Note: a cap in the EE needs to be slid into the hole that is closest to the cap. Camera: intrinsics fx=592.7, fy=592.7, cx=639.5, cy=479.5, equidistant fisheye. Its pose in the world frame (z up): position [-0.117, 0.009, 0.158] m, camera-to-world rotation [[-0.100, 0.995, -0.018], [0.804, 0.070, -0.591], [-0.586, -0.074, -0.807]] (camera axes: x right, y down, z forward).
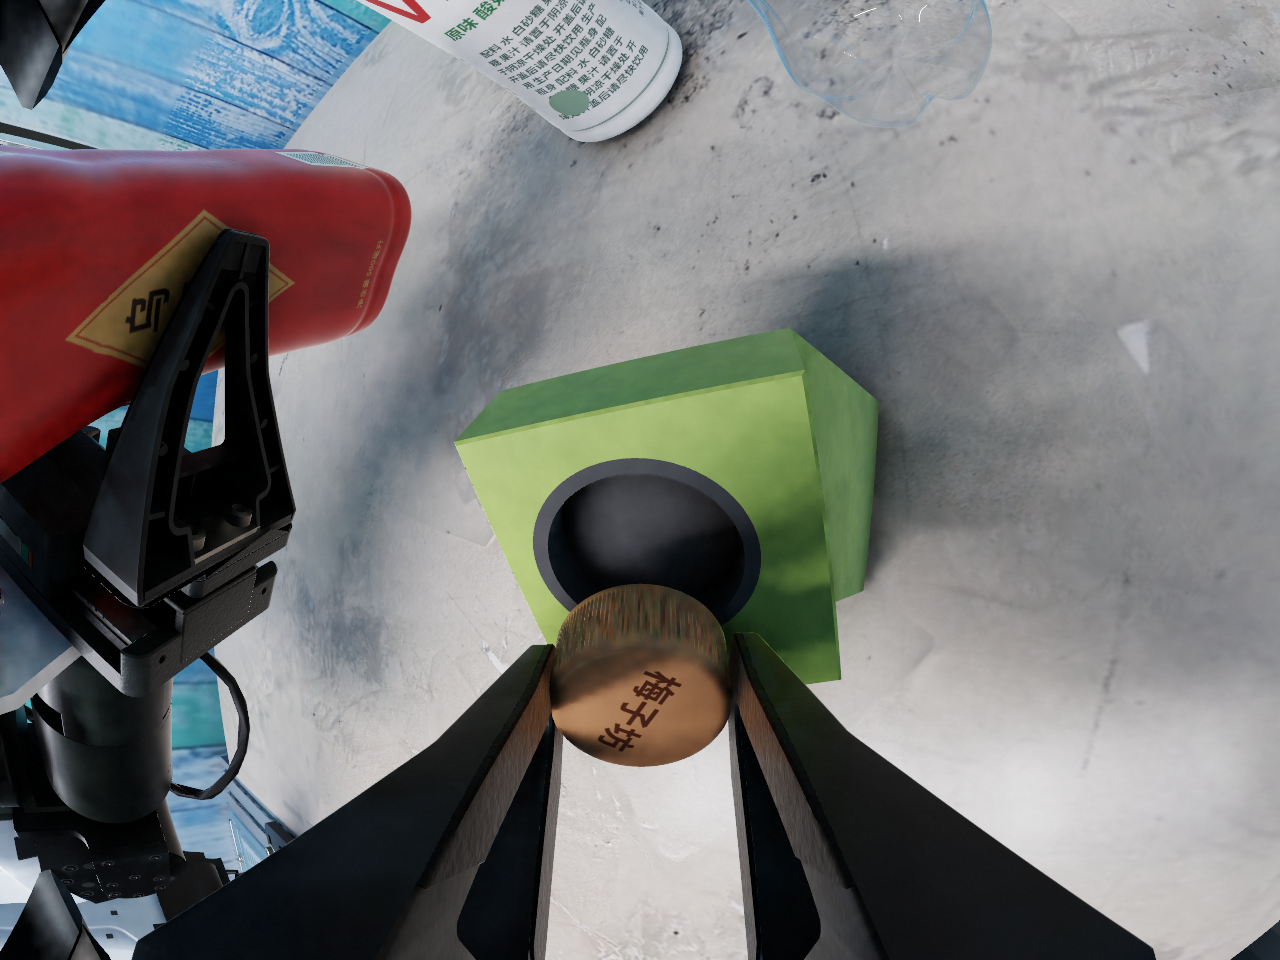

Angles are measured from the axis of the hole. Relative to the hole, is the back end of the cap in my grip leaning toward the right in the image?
Yes

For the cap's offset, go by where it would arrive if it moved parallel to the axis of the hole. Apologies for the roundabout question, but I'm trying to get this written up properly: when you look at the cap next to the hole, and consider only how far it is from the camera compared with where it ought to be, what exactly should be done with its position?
Move it closer to the camera

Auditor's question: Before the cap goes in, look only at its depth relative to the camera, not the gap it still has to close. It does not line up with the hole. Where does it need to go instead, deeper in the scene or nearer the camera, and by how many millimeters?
Nearer the camera, 17.3 mm

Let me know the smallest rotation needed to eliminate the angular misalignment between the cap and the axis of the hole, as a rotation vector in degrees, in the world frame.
[6, 4, -6]

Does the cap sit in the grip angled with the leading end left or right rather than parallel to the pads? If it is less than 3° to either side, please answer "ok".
ok

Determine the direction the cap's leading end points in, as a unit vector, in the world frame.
[-0.41, -0.56, -0.72]

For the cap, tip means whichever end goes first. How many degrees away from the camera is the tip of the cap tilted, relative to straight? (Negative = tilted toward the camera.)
8°

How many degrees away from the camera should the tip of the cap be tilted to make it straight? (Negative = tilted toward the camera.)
-8°

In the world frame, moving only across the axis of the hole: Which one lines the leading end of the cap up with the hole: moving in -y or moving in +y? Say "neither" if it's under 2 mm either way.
+y

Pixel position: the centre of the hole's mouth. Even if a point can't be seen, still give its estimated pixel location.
[644, 561]

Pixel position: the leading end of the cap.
[641, 653]

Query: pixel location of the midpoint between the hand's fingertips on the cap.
[641, 667]

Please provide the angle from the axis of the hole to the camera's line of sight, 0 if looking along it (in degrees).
38°

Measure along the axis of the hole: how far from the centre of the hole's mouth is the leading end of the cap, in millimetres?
4.3 mm

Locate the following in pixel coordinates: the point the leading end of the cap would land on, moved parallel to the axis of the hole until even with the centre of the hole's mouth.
[644, 636]
